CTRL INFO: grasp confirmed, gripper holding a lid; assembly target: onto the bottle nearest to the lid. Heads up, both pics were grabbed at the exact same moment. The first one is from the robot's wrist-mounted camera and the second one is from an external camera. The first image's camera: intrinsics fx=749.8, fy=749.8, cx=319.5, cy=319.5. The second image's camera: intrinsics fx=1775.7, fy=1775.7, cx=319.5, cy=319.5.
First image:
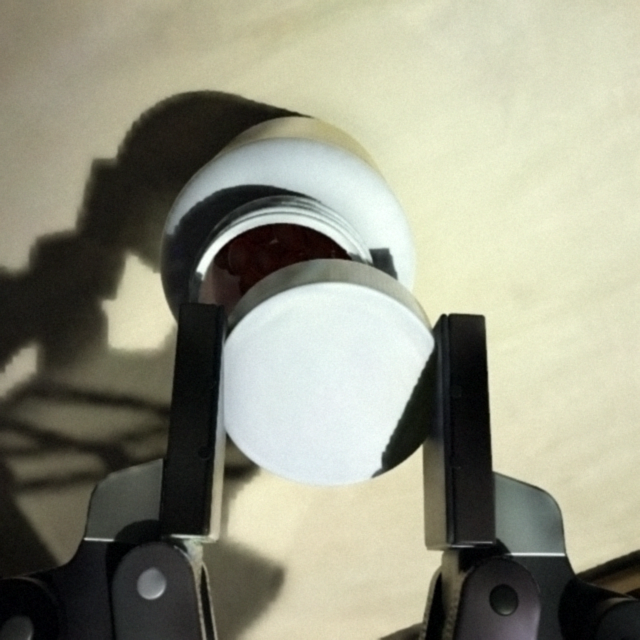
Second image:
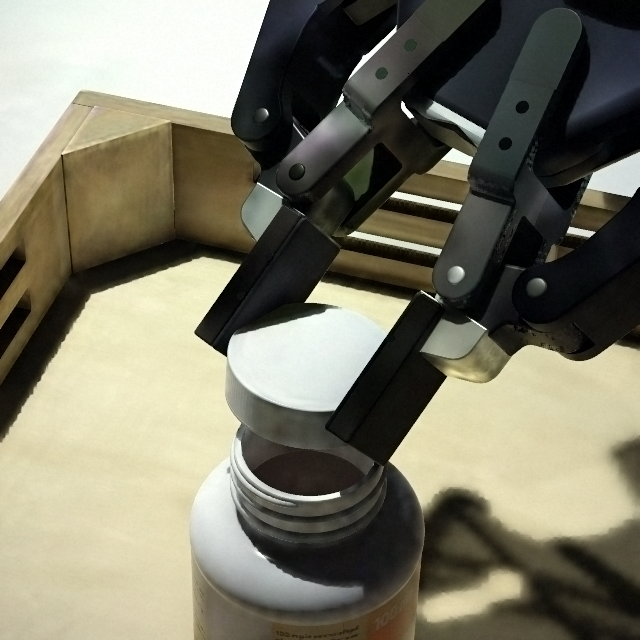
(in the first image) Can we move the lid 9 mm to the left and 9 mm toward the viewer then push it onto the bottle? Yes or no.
No. Tilt the lid's tail end 5° toward the viewer, pivoting on its leading end. Then make that move, and slide it straight on.
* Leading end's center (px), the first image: x=328, y=361
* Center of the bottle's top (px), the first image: x=282, y=304
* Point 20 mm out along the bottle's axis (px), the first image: x=277, y=342
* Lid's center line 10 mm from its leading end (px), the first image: x=329, y=387
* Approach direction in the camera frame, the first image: [-0.01, -0.32, 0.95]
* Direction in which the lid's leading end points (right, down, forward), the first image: [-0.02, -0.40, 0.92]
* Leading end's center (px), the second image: x=310, y=392
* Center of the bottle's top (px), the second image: x=309, y=445
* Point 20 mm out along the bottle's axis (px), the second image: x=311, y=382
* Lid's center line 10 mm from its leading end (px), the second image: x=313, y=359
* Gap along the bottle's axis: 5 mm
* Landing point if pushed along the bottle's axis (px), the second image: x=310, y=407
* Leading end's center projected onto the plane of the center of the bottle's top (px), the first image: x=327, y=351
